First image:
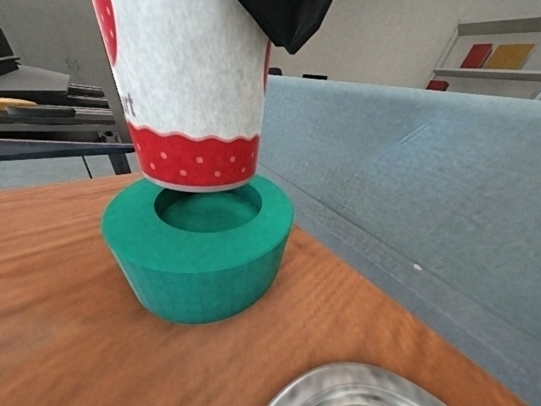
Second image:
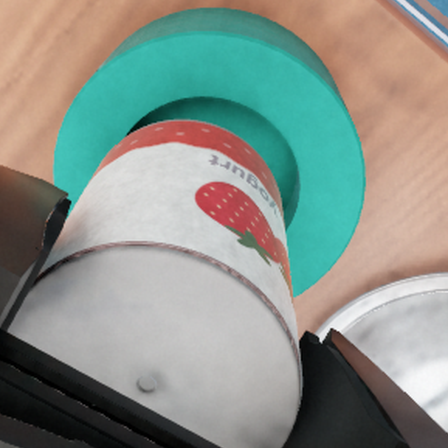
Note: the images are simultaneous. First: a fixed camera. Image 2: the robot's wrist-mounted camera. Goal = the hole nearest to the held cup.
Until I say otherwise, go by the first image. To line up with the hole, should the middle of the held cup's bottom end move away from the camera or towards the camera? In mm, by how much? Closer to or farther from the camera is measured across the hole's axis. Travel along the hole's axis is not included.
2 mm towards
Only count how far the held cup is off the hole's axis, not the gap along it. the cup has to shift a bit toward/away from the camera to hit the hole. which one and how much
toward, 2 mm
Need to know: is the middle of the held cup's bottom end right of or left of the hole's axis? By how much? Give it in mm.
3 mm left
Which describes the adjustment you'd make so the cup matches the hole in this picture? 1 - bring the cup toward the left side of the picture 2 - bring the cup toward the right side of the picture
2
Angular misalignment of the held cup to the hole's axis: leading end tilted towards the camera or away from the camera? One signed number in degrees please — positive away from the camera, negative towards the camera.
-1
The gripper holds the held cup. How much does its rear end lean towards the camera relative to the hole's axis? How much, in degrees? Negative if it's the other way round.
-1
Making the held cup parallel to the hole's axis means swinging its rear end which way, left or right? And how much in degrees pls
0 degrees
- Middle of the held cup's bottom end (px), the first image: x=204, y=167
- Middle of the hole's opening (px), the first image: x=213, y=197
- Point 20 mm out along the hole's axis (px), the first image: x=211, y=156
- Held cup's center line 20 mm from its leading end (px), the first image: x=201, y=115
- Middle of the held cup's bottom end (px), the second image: x=184, y=209
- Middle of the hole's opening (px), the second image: x=204, y=187
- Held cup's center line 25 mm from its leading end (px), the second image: x=172, y=263
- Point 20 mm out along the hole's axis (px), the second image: x=198, y=224
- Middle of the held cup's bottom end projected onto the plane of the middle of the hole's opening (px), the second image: x=189, y=184
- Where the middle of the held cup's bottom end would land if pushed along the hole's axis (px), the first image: x=206, y=195
